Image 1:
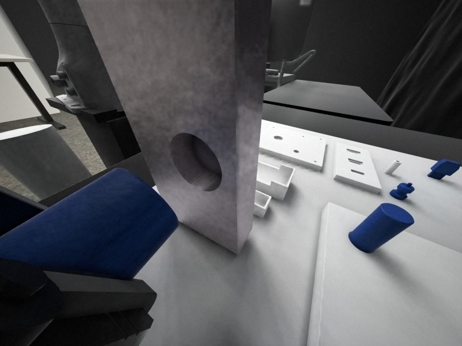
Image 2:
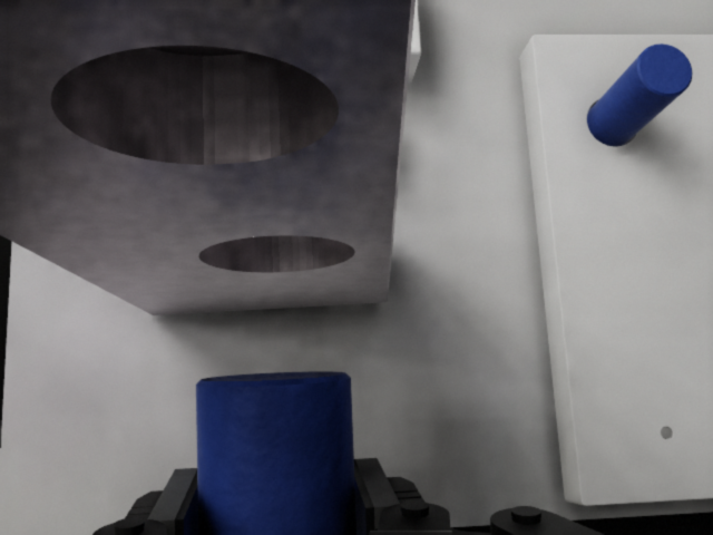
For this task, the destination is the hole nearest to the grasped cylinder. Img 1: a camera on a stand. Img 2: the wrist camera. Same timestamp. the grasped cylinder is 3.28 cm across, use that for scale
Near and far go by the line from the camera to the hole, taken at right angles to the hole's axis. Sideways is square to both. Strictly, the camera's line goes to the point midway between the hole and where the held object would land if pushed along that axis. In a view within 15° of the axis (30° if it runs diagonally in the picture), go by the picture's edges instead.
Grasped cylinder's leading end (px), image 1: x=149, y=198
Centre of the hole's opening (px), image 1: x=194, y=164
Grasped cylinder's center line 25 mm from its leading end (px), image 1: x=79, y=257
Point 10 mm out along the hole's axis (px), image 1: x=179, y=175
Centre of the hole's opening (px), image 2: x=277, y=255
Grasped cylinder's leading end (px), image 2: x=274, y=376
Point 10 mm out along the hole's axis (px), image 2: x=279, y=301
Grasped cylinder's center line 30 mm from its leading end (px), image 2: x=278, y=520
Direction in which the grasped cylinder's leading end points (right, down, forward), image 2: [-0.04, -1.00, 0.09]
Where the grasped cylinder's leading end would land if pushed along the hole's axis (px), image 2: x=270, y=259
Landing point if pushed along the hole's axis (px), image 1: x=192, y=168

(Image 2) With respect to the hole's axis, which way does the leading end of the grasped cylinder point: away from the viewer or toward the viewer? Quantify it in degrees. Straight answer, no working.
Toward, 7°

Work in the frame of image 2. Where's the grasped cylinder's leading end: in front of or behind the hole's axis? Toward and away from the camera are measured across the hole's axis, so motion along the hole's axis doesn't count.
Behind

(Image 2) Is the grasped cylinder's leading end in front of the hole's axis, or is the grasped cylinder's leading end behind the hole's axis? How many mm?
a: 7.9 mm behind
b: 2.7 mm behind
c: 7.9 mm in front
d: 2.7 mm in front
b

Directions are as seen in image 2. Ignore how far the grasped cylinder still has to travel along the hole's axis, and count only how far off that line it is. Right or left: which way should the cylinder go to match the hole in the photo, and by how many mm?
Right, 1.6 mm
